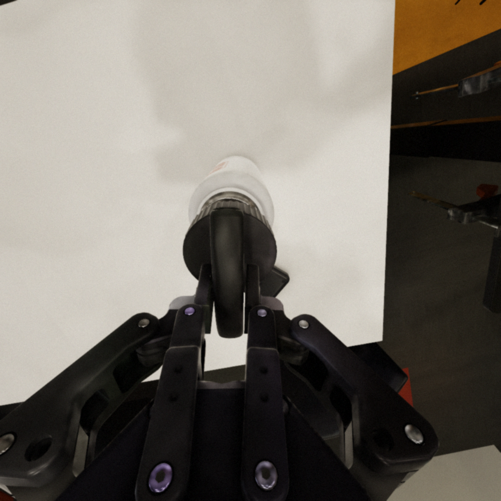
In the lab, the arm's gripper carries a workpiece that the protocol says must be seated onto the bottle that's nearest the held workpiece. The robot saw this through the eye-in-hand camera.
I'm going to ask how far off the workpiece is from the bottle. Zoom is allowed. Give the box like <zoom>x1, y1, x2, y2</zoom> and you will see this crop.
<zoom>140, 140, 330, 330</zoom>
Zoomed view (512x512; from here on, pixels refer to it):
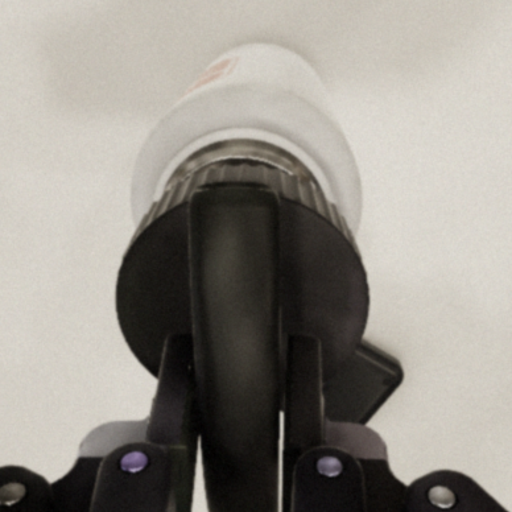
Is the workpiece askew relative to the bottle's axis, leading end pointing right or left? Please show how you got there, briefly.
Leading end at (245, 272)
50 mm back along its center line: (241, 374)
If it were straight, that would be at (234, 360)
The difference has a component of 8.2 px right
At about 4.34 px/mm, that's 8.2 / 4.34 = 1.9 mm
Its tail end leans asin(1.9 / 50) = 2° that way, so its leading end points left
=> left
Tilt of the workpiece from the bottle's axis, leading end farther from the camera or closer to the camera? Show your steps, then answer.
If it were straight, the workpiece would be seen about 24° from end-on
It's seen about 28° from end-on
Its tail end leans 28 - 24 = 4° farther from the camera, so its leading end points closer to the camera
=> closer
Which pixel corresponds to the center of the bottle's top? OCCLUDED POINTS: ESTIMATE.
(241, 238)
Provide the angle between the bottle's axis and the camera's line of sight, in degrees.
21
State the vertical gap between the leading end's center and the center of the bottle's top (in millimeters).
26.8
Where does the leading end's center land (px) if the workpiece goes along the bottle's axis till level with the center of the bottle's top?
(249, 240)
